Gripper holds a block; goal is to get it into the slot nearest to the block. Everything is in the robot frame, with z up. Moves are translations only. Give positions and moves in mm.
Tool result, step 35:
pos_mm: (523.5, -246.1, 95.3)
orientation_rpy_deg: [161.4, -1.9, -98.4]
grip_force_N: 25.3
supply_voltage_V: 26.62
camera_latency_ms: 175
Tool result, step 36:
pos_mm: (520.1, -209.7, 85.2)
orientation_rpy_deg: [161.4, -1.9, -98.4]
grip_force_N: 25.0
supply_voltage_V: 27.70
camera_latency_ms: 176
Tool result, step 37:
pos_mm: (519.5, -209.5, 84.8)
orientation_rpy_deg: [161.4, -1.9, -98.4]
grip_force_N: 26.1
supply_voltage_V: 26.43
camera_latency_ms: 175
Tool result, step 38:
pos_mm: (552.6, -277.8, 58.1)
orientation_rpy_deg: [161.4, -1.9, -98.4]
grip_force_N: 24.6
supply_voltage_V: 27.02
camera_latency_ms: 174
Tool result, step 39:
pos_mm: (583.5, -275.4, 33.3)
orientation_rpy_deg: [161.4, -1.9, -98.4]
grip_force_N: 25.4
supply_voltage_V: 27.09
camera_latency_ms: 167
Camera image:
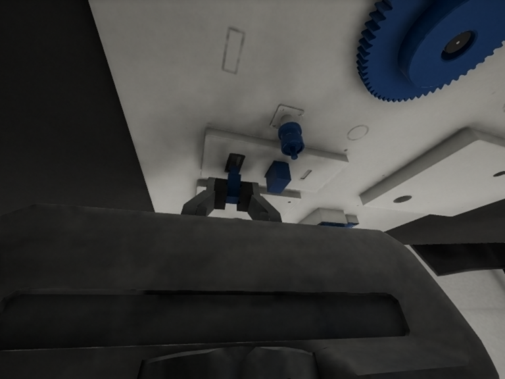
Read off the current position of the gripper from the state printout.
(583.5, -275.4, 33.3)
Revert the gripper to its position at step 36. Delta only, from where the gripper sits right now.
(-63.4, 65.7, 51.9)
